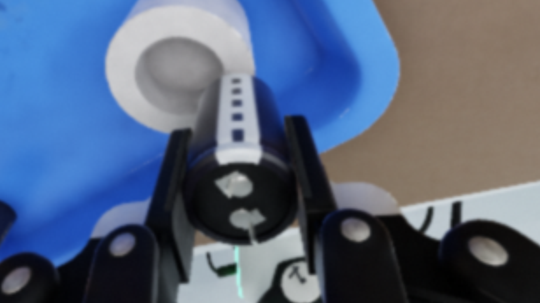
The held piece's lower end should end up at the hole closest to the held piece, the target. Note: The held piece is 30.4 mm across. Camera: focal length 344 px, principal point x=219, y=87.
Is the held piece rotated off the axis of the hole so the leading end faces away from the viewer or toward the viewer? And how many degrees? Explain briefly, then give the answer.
Leading end at x=237, y=109
50 mm back along its center line: x=240, y=197
If it were straight, that would be at x=243, y=220
The difference has a component of 20.8 px toward the viewer
At about 2.56 px/mm, that's 20.8 / 2.56 = 8.1 mm
Its tail end leans asin(8.1 / 50) = 9° that way, so its leading end points away from the viewer
=> 9° away
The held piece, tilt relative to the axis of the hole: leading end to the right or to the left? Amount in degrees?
2° right
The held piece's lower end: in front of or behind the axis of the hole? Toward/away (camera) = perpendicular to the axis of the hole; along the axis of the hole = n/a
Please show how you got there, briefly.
Leading end at x=237, y=109, hole at x=180, y=78
Gap along the axis ≈ 8.3 mm
Pushed straight in, it lands at x=237, y=97
Its miss has a component of 14.3 px away from the viewer
Scale that way ≈ 2.1 px/mm
Offset = 14.3 / 2.1 = 6.8 mm
=> Behind
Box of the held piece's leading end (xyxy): [198, 72, 277, 142]
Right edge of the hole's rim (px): x=225, y=82
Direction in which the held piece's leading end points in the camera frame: [0.04, -0.39, 0.92]
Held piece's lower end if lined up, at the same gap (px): x=177, y=90
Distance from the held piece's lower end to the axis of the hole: 24.3 mm
